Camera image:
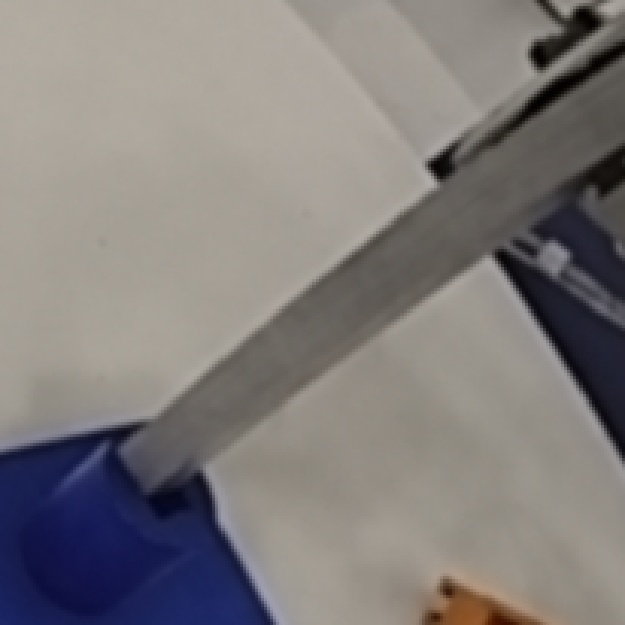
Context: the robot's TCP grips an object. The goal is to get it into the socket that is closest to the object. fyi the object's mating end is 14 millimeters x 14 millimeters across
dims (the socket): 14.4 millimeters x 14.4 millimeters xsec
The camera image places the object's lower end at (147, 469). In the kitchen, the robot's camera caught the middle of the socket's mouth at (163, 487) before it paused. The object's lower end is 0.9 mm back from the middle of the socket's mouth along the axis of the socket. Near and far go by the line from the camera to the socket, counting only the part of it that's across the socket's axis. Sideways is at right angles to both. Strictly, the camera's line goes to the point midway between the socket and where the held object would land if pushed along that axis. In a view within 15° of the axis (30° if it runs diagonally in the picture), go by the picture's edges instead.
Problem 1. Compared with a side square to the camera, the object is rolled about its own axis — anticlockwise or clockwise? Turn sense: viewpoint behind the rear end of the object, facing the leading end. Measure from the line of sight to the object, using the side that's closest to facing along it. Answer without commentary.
clockwise
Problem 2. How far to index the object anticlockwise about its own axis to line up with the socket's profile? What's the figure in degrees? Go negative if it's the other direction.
-1
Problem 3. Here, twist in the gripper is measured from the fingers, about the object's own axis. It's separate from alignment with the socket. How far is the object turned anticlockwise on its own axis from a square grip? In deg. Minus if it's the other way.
1
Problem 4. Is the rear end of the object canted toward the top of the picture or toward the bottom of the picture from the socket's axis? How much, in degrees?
0 degrees
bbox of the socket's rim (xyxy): [128, 458, 196, 519]
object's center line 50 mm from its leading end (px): (285, 356)
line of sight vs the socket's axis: 51 degrees
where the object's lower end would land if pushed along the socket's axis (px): (145, 471)
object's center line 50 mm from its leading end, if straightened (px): (283, 359)
